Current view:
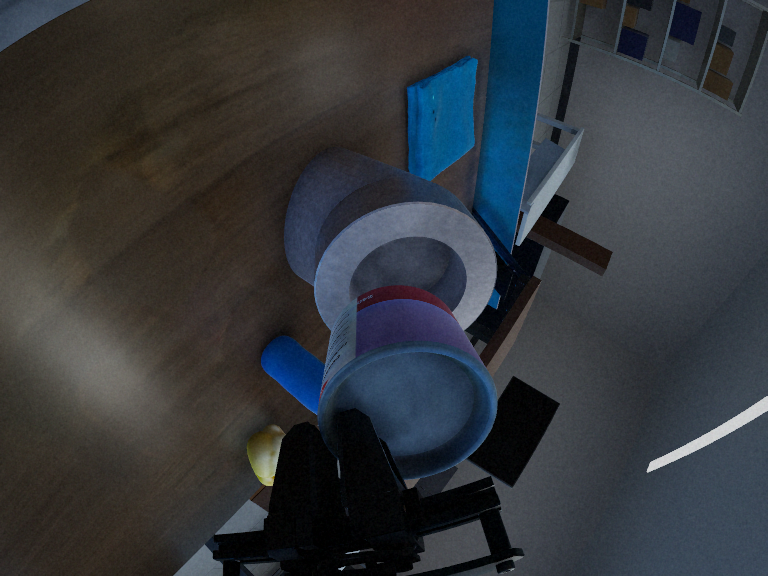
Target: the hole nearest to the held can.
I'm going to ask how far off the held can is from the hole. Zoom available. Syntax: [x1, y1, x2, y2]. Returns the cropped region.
[130, 170, 500, 540]
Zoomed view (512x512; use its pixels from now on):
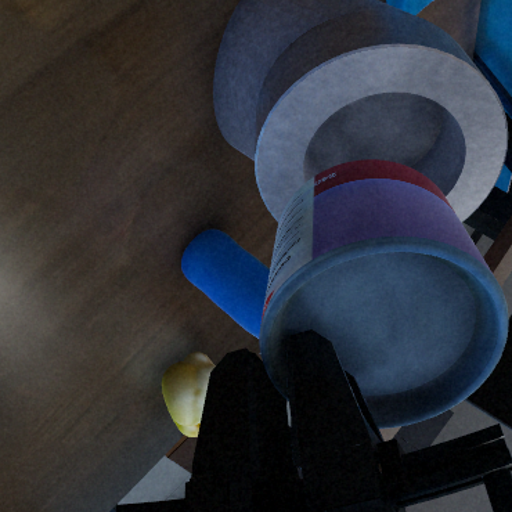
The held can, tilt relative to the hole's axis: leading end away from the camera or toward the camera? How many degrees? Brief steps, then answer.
Leading end at (367, 243)
50 mm back along its center line: (385, 336)
If it were straight, that would be at (394, 364)
The difference has a component of 24.5 px toward the camera
At about 1.89 px/mm, that's 24.5 / 1.89 = 13.0 mm
Its back end leans asin(13.0 / 50) = 15° that way, so its leading end points away from the camera
Answer: Away, 15 degrees
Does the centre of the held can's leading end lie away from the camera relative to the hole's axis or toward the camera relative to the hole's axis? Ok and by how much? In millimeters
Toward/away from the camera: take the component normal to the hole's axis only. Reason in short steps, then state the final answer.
Leading end at (367, 243), hole at (386, 165)
Gap along the axis ≈ 35.0 mm
Pushed straight in, it lands at (353, 181)
Its miss has a component of 6.5 px away from the camera
Scale that way ≈ 1.97 px/mm
Offset = 6.5 / 1.97 = 3.3 mm
Answer: Away, 3.3 mm
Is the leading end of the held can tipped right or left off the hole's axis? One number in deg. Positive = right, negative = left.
0
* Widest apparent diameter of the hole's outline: 166 px
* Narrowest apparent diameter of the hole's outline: 131 px
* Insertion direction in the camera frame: [-0.14, -0.58, 0.80]
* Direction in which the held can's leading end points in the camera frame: [-0.07, -0.37, 0.93]
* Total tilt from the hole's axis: 15 degrees
